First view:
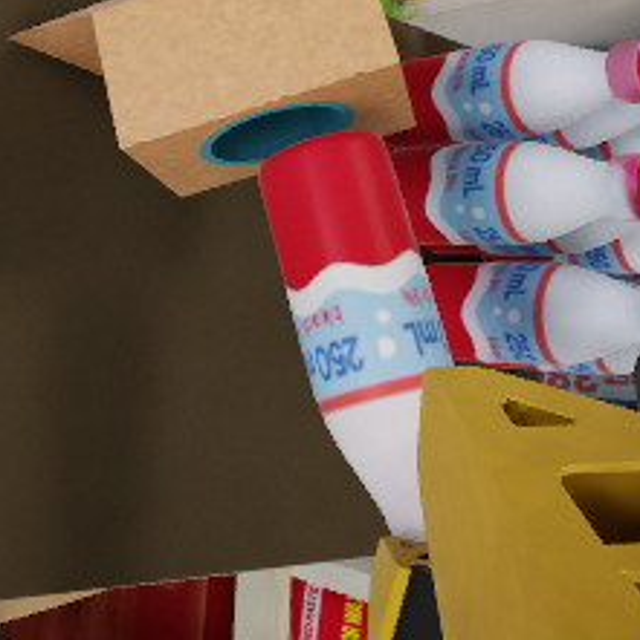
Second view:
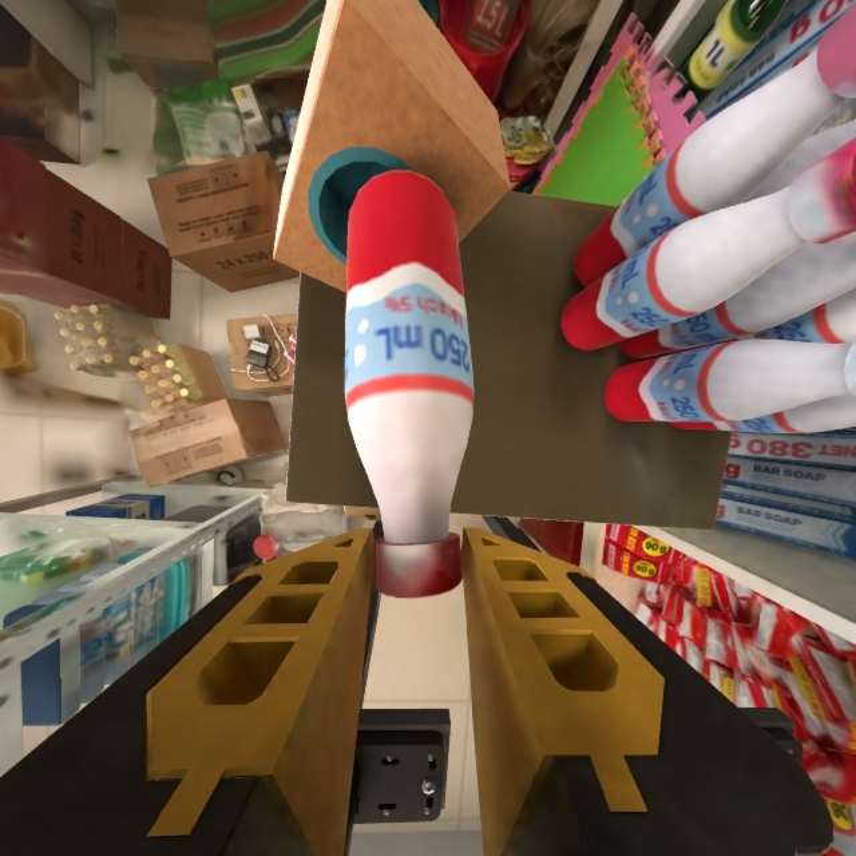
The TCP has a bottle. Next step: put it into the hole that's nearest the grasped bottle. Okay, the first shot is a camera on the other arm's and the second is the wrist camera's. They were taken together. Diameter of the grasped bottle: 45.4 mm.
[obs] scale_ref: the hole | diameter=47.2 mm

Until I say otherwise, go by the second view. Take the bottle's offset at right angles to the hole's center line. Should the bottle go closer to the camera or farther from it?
Farther
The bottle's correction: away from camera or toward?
Away from the camera.
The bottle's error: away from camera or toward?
Toward the camera.
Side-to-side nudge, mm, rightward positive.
-13 mm
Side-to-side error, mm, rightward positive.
13 mm
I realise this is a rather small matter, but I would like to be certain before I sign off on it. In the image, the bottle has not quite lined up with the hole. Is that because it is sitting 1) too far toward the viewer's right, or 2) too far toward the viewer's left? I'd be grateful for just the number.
1
